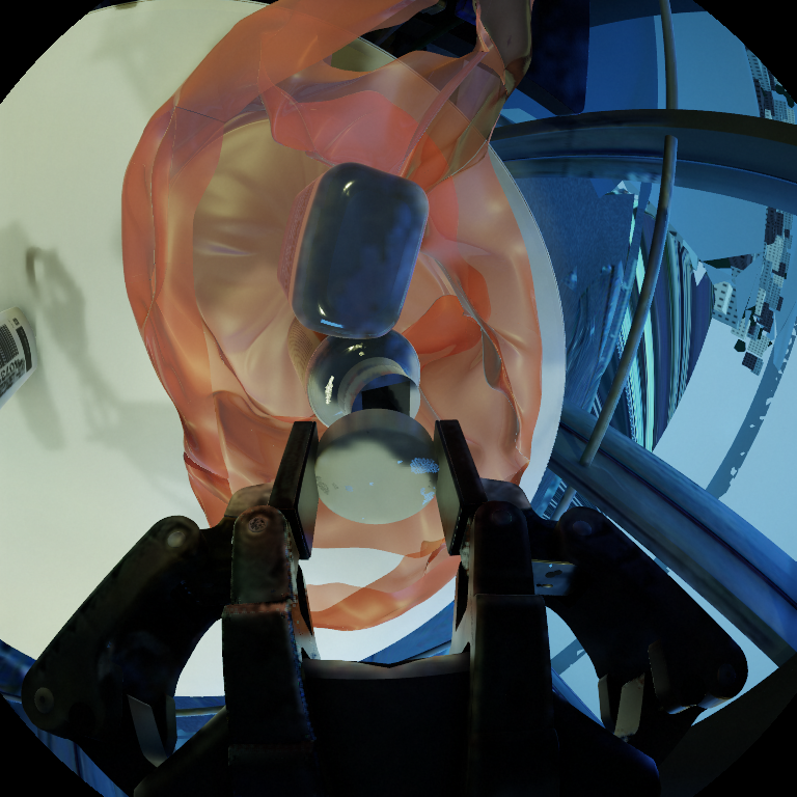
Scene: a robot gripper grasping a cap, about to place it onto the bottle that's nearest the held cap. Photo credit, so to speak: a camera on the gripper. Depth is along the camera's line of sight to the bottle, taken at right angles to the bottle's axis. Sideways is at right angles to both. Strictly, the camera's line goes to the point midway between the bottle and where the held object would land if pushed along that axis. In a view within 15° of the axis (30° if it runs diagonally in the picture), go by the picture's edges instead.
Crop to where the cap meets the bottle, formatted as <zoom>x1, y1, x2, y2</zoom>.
<zoom>180, 290, 450, 560</zoom>
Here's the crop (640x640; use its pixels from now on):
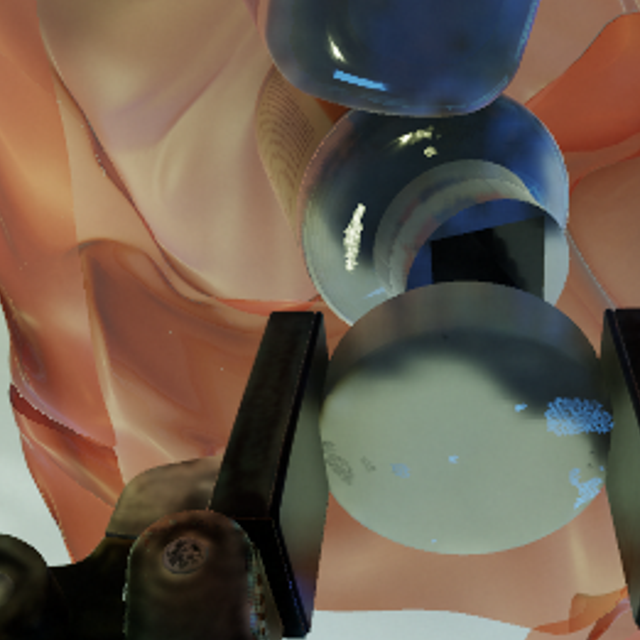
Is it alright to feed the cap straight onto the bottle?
Not yet. Swing the cap's rear end 17.3° to the right and 12.3° further from the camera, pivoting on its leading end. Move the cap 14 mm to the right and 8 mm further from the camera. Then slide it straight on.
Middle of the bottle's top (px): [490, 280]
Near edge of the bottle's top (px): [448, 217]
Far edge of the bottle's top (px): [526, 335]
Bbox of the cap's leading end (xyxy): [323, 281, 603, 502]
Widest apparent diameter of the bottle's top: 179 px
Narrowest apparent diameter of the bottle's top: 138 px
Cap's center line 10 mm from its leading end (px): [466, 451]
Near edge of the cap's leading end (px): [392, 296]
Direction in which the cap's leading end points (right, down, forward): [-0.08, -0.47, 0.88]
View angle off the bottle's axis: 39.0°
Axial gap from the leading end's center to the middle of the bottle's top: 29 mm
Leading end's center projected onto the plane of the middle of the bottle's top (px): [399, 300]
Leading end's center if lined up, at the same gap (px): [568, 375]
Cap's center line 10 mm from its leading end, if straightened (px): [493, 449]
